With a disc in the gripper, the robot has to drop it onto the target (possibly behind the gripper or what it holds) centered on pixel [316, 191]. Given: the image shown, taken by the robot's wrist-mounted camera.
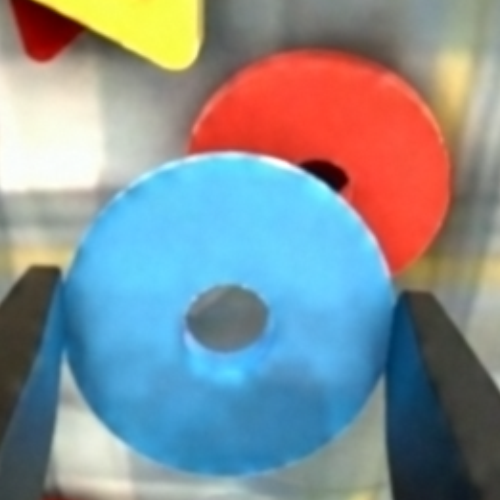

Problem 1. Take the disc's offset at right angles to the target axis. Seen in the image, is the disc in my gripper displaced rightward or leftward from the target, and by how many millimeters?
Leftward, 12.1 mm
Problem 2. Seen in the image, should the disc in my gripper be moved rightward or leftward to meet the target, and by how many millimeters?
Rightward, 12.1 mm
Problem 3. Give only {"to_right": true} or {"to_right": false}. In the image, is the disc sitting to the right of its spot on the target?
{"to_right": false}
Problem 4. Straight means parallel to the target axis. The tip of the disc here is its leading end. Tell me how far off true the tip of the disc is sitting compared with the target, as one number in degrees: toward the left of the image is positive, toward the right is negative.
6°
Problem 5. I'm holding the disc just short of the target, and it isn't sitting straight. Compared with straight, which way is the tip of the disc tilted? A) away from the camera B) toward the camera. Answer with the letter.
A
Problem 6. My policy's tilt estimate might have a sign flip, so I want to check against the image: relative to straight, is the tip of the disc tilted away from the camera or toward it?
The tip is tilted away from the camera.
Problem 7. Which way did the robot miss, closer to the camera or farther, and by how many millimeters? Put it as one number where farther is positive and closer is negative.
+4.6 mm
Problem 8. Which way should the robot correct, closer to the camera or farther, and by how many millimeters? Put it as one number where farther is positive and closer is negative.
-4.6 mm
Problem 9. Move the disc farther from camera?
No
